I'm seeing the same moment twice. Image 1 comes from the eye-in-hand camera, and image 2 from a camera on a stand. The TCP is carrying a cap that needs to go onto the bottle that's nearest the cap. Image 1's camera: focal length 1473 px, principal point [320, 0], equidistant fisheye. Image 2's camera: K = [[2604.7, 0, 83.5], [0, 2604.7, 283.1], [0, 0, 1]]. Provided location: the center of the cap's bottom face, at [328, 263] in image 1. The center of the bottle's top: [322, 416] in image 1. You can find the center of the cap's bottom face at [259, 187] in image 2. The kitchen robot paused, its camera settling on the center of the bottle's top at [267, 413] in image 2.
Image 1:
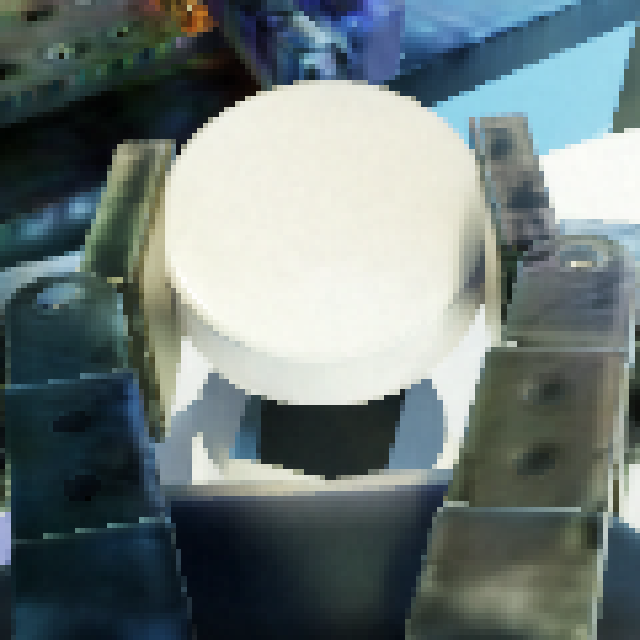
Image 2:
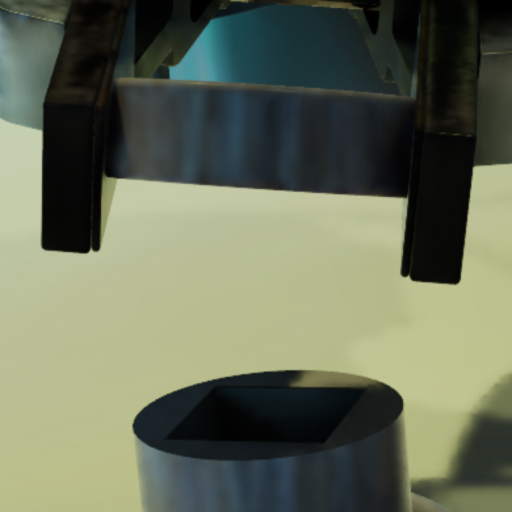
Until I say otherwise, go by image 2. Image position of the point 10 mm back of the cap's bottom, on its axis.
[265, 107]
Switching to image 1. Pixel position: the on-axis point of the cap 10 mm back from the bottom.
[322, 220]
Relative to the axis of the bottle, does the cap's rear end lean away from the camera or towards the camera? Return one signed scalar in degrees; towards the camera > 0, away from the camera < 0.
14.6
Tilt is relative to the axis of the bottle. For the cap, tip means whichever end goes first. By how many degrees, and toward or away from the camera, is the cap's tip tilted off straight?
14.6 degrees, away from the camera.
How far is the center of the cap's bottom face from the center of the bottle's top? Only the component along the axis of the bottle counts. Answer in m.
0.030 m
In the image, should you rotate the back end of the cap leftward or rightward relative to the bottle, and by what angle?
Rightward, 6.8°
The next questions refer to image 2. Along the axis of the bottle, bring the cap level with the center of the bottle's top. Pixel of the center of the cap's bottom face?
[280, 412]
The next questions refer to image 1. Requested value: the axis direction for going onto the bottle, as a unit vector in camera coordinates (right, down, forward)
[-0.08, 0.82, 0.56]
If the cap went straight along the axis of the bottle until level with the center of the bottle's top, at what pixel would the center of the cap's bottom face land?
[310, 415]
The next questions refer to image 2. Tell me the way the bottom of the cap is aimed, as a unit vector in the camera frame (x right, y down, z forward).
[-0.07, 1.00, 0.05]
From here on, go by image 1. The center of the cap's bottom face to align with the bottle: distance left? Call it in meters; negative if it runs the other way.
-0.002
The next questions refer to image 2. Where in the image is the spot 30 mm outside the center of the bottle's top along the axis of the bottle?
[245, 186]
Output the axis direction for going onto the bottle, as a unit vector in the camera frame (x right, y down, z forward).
[0.11, 0.96, 0.27]
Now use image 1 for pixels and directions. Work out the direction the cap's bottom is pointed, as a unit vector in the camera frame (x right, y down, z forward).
[0.06, 0.66, 0.75]
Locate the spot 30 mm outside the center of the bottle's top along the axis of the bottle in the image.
[341, 263]
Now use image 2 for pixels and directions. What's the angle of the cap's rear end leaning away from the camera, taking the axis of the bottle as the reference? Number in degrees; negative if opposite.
13.1
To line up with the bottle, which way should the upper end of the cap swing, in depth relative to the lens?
Toward the lens
